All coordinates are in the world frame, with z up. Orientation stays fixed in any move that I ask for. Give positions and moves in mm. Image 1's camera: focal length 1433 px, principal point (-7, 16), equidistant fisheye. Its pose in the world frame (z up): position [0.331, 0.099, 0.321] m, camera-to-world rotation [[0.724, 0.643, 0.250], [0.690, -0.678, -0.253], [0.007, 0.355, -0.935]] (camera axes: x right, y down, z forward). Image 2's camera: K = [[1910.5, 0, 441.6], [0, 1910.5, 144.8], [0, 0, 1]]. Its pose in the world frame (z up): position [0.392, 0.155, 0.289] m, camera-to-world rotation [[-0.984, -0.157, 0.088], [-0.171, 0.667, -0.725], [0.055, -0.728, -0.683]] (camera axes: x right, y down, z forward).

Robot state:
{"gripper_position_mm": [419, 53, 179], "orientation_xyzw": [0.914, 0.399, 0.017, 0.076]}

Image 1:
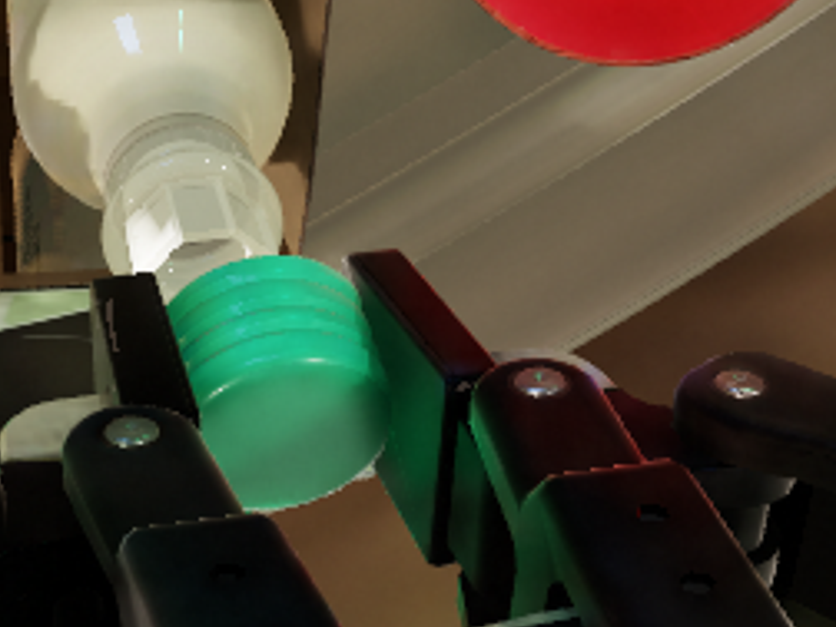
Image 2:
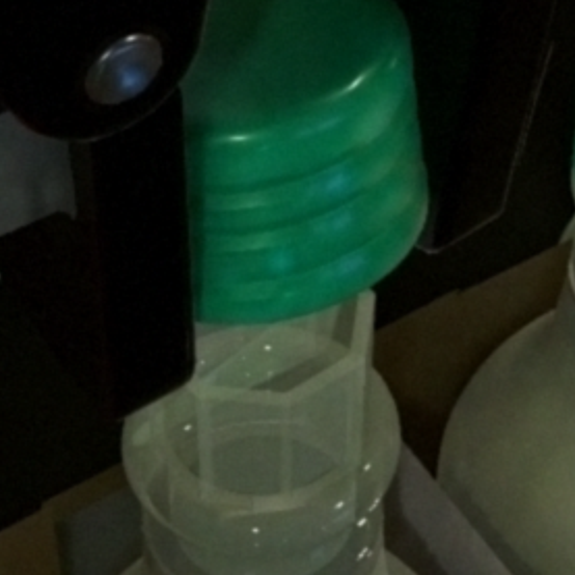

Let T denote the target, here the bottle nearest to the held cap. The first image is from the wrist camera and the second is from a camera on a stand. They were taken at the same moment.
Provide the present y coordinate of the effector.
53

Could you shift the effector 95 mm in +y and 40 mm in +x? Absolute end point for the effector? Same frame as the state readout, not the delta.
[459, 148, 179]
